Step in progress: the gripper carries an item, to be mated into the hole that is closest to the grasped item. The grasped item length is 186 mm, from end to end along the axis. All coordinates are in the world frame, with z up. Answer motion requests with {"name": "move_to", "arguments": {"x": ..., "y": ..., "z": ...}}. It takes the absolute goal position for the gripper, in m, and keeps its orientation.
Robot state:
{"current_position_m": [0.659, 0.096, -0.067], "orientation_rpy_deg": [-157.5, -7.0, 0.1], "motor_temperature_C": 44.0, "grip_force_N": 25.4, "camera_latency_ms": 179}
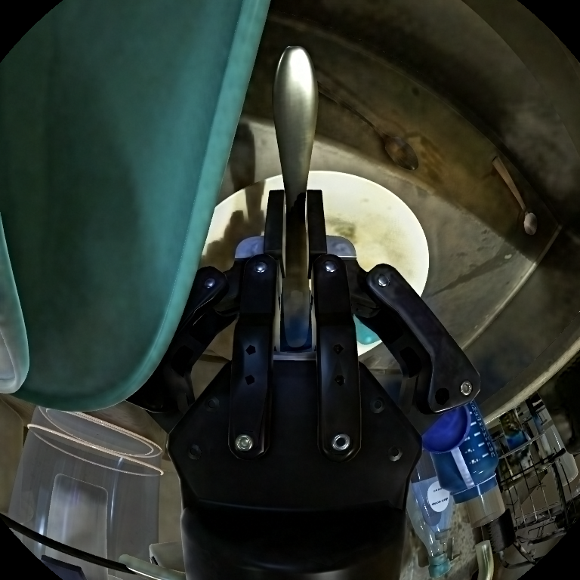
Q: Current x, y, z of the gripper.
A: [0.659, 0.096, -0.067]

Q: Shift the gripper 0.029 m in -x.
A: {"name": "move_to", "arguments": {"x": 0.630, "y": 0.096, "z": -0.067}}
